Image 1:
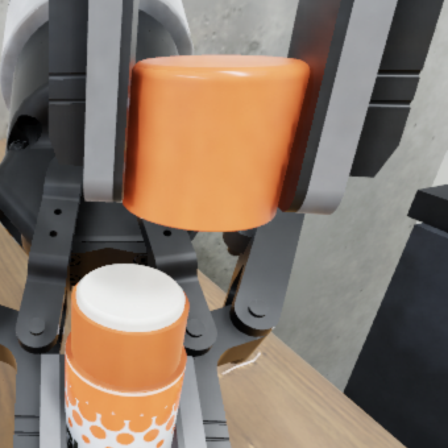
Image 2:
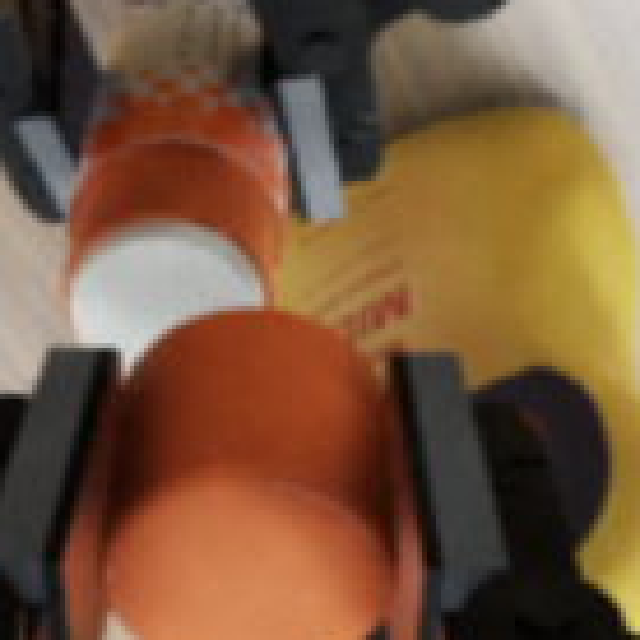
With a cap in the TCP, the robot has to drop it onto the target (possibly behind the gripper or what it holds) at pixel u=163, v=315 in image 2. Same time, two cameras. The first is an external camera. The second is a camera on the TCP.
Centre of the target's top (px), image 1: (129, 288)
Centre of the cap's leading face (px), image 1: (195, 202)
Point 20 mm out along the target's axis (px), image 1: (135, 201)
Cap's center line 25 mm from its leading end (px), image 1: (217, 58)
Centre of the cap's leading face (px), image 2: (252, 417)
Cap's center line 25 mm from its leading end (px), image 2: (247, 589)
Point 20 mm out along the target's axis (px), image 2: (147, 429)
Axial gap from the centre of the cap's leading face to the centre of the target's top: 19.5 mm
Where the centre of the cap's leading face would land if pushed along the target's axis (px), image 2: (258, 305)
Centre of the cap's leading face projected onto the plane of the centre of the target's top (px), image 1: (182, 288)

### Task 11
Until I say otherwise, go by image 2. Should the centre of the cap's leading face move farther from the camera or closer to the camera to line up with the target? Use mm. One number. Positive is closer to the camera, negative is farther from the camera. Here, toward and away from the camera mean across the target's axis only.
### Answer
-2.7

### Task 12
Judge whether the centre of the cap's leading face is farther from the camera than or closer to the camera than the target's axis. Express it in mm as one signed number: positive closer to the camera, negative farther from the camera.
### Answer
2.7

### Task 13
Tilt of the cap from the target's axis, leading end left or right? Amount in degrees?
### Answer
Left, 1°

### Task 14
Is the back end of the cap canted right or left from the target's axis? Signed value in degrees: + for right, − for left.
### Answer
1

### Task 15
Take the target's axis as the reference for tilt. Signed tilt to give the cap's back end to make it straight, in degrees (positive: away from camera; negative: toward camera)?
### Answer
+3°

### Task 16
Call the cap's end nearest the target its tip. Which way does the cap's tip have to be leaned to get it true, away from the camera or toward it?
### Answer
Toward
